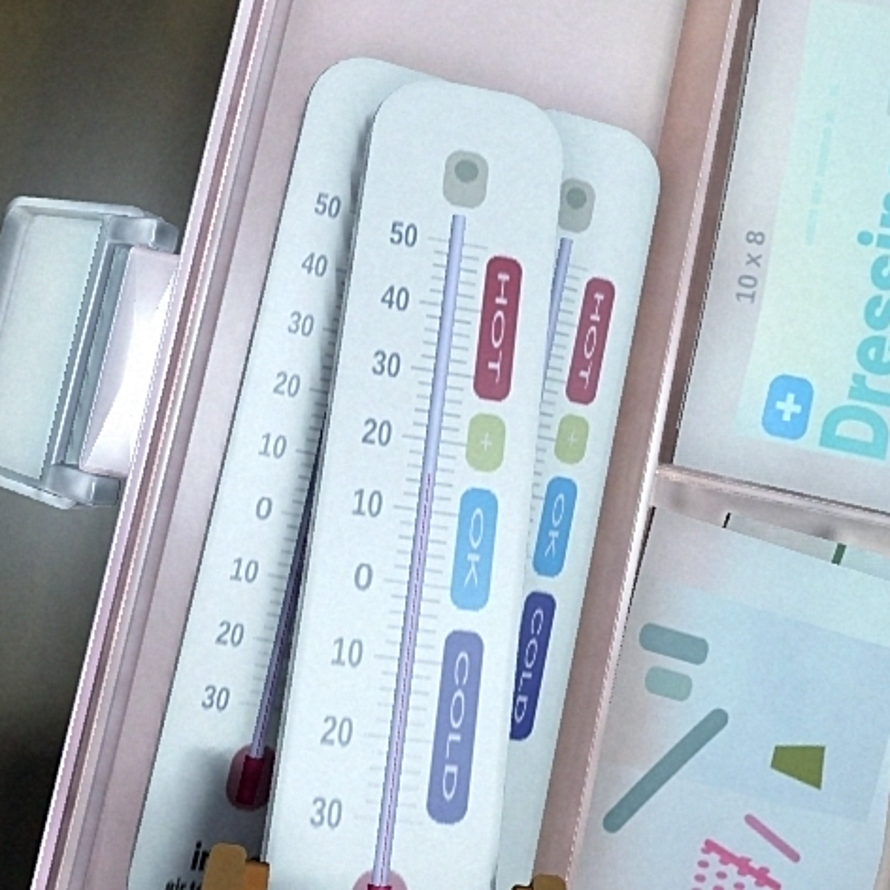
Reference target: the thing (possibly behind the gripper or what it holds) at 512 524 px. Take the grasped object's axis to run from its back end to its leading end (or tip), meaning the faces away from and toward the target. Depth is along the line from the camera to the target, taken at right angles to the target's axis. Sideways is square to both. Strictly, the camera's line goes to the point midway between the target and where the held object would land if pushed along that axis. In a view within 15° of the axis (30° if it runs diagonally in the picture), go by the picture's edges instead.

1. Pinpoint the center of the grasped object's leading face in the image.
(410, 550)

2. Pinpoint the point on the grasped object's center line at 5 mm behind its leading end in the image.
(416, 550)

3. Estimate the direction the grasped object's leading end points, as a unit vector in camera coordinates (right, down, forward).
[-0.14, 0.20, 0.97]

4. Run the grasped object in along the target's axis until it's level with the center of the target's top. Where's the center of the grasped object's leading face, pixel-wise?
(391, 535)

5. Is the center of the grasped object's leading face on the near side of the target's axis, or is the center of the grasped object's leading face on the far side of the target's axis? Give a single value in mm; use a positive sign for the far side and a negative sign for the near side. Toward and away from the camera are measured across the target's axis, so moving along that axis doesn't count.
-17.3

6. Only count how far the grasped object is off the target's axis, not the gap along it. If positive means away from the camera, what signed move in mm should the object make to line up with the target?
+17.3 mm

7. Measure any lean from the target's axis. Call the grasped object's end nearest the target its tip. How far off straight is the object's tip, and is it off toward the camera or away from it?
7.2°, away from the camera

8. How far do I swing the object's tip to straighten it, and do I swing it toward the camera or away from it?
7.2°, toward the camera

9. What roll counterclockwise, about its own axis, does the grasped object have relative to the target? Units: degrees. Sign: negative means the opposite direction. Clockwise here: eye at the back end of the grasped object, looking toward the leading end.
+3.0

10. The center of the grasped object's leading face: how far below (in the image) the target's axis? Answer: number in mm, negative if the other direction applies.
+11.3

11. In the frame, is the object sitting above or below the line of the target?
Below

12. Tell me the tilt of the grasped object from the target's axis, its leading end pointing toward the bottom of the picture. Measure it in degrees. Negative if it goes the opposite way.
+6.3
